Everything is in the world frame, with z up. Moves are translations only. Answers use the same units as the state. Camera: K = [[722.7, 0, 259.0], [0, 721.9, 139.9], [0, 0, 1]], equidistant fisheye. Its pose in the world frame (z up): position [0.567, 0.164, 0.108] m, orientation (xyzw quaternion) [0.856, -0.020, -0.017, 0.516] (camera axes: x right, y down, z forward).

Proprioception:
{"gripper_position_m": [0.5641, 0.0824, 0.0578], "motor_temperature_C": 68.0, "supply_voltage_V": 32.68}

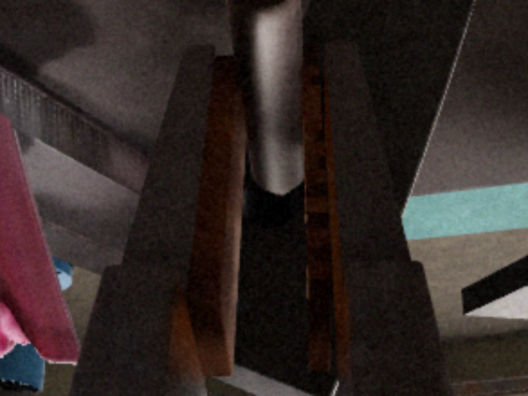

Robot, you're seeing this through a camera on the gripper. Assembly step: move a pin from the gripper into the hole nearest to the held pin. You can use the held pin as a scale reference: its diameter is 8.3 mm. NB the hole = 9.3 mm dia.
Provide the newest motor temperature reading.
68.0 C

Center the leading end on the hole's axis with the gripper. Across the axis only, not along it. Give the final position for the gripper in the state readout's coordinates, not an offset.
[0.5622, 0.0824, 0.0579]
